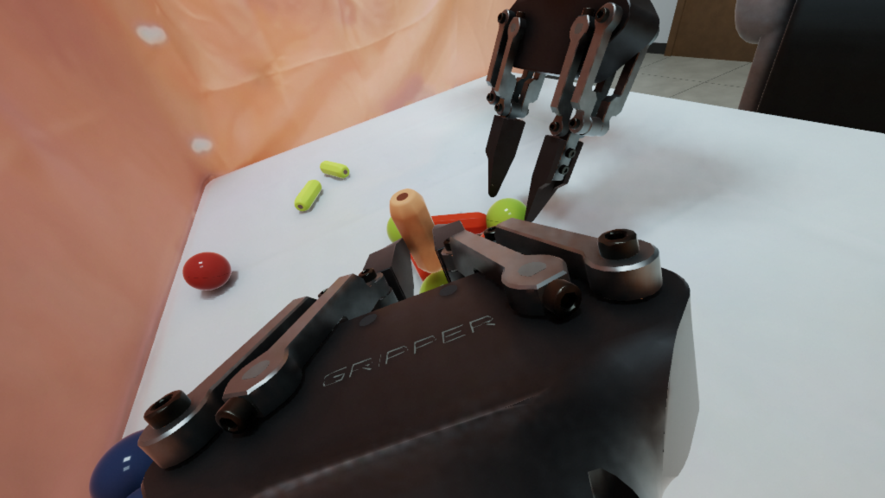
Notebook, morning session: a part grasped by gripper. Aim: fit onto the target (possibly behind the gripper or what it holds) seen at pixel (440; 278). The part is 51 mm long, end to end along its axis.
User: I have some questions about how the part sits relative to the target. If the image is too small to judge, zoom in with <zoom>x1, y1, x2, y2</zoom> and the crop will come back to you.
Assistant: <zoom>360, 160, 500, 300</zoom>
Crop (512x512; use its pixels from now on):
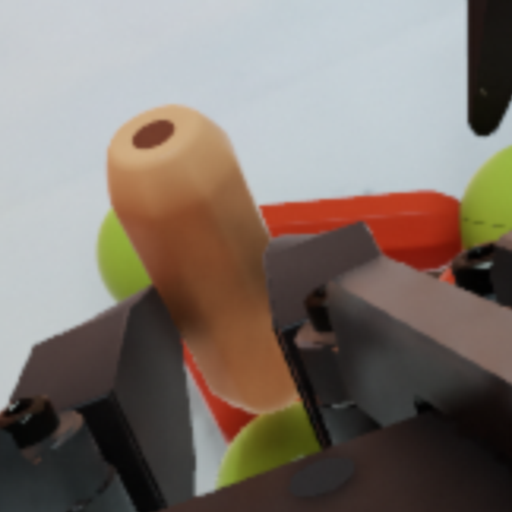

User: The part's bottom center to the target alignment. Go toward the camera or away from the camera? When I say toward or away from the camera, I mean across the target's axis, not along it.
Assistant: toward

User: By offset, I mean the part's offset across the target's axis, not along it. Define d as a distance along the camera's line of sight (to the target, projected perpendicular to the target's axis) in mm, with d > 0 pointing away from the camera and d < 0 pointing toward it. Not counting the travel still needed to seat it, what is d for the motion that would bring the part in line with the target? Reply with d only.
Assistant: -2.6

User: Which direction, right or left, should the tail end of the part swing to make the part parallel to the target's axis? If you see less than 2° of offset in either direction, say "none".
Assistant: right

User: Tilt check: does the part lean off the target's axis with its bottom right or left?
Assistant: right

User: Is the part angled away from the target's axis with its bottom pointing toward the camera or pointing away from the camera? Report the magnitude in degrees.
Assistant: away, 1°

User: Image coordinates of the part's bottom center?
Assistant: (272,383)

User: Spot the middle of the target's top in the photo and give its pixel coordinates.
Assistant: (292,433)

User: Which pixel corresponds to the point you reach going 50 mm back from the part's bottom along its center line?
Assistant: (154,137)

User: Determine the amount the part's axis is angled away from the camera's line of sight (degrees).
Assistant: 45°

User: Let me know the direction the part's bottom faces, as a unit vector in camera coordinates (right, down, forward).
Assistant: [0.29, 0.67, 0.68]

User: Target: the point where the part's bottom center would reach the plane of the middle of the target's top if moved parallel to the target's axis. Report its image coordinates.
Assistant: (285,424)

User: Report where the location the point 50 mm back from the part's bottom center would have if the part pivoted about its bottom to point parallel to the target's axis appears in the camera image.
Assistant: (188,120)
